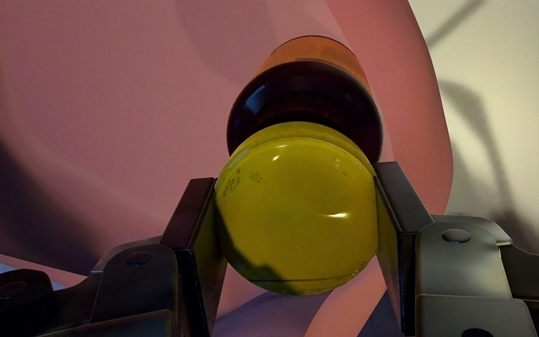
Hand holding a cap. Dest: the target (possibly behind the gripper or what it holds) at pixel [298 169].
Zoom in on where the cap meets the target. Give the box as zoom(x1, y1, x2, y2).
zoom(100, 60, 370, 330)
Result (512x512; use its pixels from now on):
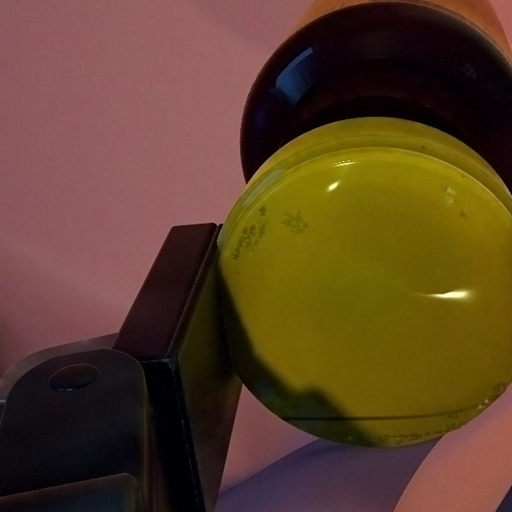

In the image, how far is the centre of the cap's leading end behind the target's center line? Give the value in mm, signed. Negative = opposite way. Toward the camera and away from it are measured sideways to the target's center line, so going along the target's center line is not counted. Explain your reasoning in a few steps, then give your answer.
Leading end at (375, 263), target at (376, 207)
Gap along the axis ≈ 7.6 mm
Pushed straight on, it lands at (378, 241)
Its miss has a component of 33.6 px away from the viewer
Scale that way ≈ 6.65 px/mm
Offset = 33.6 / 6.65 = 5.1 mm
Final answer: 5.1

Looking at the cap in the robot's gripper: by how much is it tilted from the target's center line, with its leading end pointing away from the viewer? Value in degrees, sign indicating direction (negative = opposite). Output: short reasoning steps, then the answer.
Leading end at (375, 263)
10 mm back along its center line: (374, 294)
If it were straight, that would be at (370, 295)
The difference has a component of 1.8 px toward the viewer
At about 7.31 px/mm, that's 1.8 / 7.31 = 0.2 mm
Its tail end leans asin(0.2 / 10) = 1° that way, so its leading end points away from the viewer
Final answer: 1

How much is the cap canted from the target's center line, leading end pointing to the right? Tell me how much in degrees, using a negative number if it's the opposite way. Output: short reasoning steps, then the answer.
Leading end at (375, 263)
10 mm back along its center line: (374, 294)
If it were straight, that would be at (370, 295)
The difference has a component of 4.1 px to the right
At about 8.1 px/mm, that's 4.1 / 8.1 = 0.5 mm
Its tail end leans asin(0.5 / 10) = 3° that way, so its leading end points to the left
Final answer: -3

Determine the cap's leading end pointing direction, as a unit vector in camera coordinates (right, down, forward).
[0.06, -0.33, 0.94]

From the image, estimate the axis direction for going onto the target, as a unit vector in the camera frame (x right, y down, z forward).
[0.11, -0.35, 0.93]

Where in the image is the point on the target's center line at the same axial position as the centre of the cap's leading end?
(373, 227)
